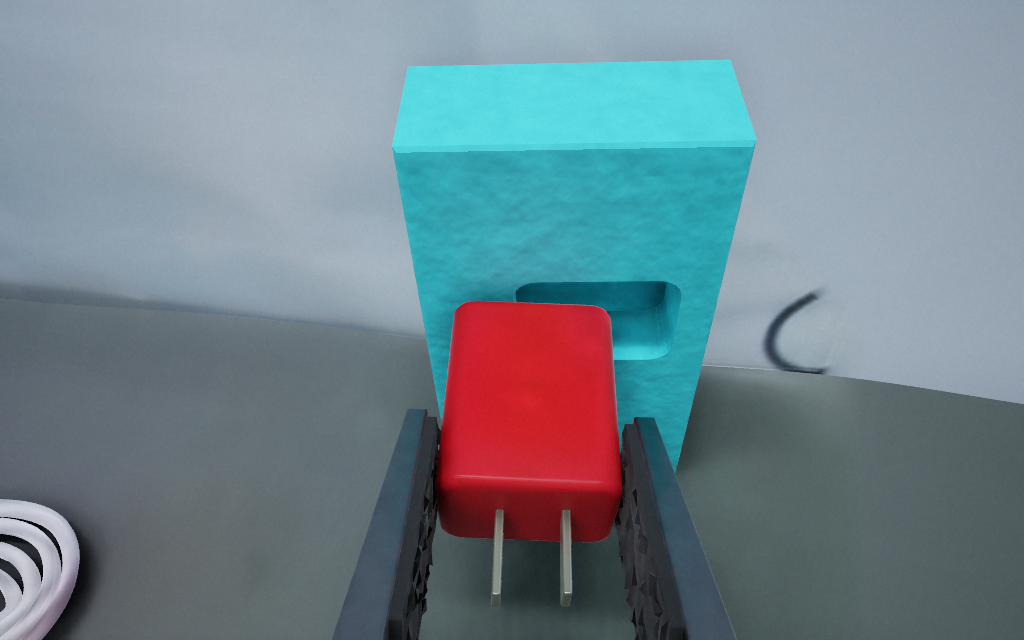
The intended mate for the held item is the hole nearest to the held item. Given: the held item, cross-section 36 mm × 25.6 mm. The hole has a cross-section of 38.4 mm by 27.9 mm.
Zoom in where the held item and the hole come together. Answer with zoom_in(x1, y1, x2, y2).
zoom_in(270, 70, 840, 640)
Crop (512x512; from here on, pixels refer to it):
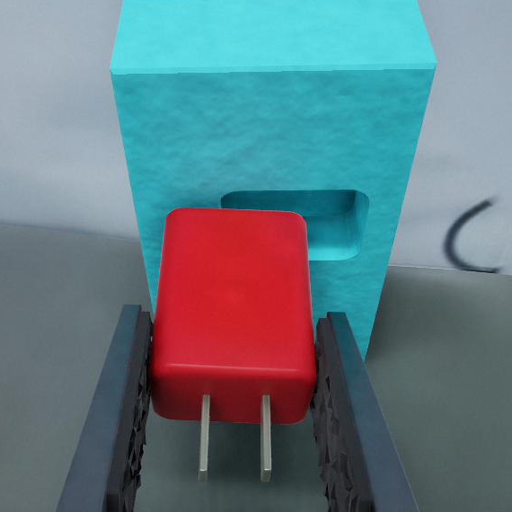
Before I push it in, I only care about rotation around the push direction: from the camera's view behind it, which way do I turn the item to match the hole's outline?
Counterclockwise
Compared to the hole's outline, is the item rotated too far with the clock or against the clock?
with
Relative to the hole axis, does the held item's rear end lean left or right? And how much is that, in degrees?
Left, 1.0°
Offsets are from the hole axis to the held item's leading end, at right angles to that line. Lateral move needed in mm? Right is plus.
15 mm
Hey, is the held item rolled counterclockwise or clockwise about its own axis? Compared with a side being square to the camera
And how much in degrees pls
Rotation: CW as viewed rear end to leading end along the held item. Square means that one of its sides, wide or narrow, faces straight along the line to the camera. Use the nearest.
Clockwise, 1.4°
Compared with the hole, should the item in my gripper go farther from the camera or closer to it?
It should go closer to the camera.
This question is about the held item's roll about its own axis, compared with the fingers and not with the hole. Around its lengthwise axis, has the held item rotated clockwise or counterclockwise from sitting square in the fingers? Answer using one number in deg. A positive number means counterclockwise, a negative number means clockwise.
0.7
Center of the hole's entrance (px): [291, 227]
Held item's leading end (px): [234, 238]
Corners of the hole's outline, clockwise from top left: [217, 191], [372, 189], [358, 259], [220, 261]
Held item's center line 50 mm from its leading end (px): [230, 415]
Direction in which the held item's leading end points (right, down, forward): [0.03, -0.76, 0.65]
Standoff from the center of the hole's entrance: 2 mm
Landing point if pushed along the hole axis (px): [234, 232]
